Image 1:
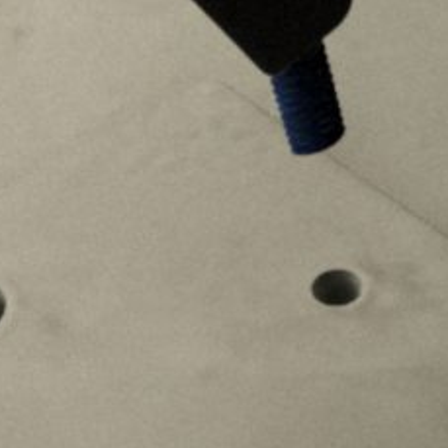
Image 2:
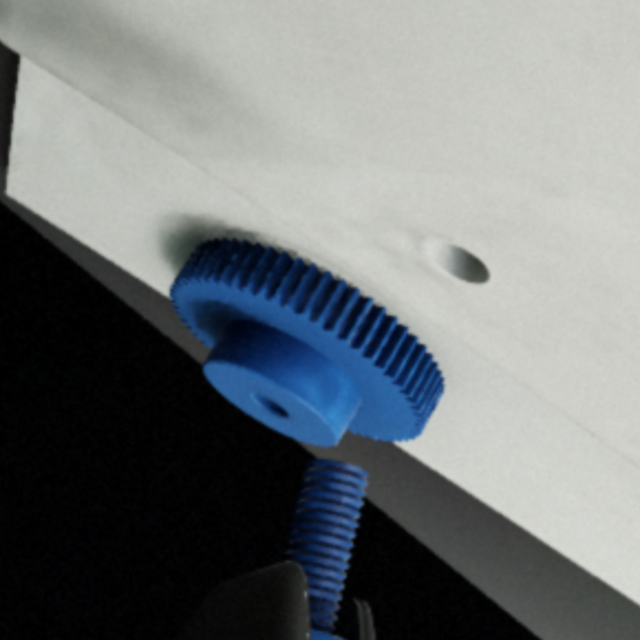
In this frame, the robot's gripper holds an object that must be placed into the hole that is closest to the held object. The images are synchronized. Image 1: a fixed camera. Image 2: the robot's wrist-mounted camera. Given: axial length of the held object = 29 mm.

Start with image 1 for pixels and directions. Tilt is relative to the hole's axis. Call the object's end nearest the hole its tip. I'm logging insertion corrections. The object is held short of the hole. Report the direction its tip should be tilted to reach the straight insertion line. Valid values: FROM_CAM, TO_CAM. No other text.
FROM_CAM

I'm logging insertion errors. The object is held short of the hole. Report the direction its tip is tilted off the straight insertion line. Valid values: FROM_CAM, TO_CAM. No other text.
TO_CAM

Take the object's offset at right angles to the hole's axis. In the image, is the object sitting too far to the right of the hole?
No

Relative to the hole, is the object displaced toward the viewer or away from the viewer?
Toward the viewer

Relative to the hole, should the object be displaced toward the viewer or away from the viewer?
Away from the viewer

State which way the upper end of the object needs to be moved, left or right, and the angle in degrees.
Right, 12 degrees
